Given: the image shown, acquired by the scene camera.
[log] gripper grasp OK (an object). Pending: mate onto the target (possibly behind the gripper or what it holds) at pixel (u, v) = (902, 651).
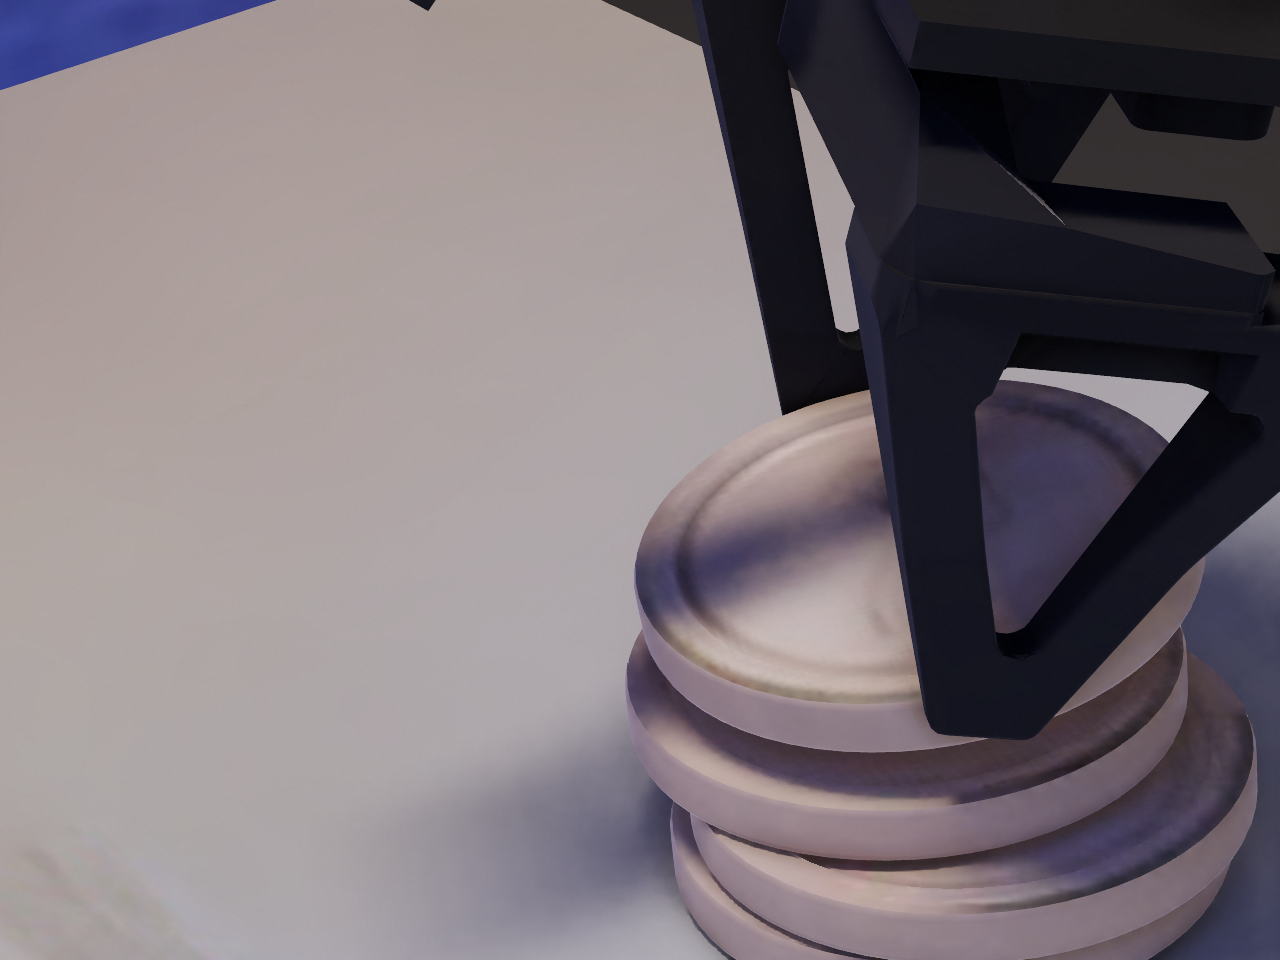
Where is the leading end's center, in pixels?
(921, 581)
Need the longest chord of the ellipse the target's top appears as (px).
560 px
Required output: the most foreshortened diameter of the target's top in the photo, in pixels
293 px
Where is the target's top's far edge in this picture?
(893, 512)
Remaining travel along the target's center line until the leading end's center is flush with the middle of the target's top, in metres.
0.0107 m
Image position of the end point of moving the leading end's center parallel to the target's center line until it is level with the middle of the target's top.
(926, 646)
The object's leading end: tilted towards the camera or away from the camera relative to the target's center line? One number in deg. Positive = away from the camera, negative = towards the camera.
4
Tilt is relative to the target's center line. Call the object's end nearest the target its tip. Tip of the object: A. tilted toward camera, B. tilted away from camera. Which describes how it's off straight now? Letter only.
B
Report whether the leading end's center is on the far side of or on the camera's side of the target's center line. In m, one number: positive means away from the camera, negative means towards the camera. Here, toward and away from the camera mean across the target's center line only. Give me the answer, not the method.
0.0009
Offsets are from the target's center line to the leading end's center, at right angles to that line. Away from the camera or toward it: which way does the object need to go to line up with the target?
toward
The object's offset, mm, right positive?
3.4 mm
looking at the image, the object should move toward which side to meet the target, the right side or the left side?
the left side
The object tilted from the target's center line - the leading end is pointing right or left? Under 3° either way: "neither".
right
